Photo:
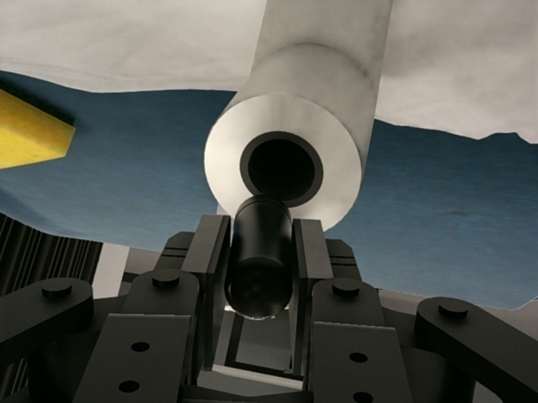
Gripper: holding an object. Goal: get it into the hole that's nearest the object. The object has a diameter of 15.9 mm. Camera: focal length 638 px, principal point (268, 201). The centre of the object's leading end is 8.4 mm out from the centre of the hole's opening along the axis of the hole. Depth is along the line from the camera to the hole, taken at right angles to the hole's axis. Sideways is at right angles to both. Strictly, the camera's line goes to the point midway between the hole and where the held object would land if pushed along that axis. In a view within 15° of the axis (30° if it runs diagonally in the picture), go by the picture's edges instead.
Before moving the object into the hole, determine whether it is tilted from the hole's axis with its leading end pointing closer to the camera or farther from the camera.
farther

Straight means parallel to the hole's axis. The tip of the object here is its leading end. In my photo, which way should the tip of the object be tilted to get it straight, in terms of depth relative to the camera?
Toward the camera

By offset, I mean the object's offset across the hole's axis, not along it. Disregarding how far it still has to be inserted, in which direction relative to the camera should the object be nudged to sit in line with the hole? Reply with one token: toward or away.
toward

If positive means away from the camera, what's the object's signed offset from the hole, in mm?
+12 mm

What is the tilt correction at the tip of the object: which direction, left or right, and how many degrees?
Right, 6°

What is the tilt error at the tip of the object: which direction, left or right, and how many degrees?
Left, 6°

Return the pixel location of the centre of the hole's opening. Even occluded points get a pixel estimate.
(281, 170)

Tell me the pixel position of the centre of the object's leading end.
(263, 221)

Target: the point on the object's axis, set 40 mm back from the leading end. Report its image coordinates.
(258, 282)

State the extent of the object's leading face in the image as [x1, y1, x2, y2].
[234, 194, 291, 247]

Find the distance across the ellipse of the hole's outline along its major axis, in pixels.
69 px

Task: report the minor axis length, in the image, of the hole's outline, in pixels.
60 px

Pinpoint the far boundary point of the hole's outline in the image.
(269, 197)

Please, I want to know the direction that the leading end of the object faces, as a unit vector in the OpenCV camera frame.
[0.02, -0.31, 0.95]

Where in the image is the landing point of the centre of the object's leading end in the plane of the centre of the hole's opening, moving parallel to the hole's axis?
(269, 206)

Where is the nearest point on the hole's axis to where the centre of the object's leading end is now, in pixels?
(274, 184)
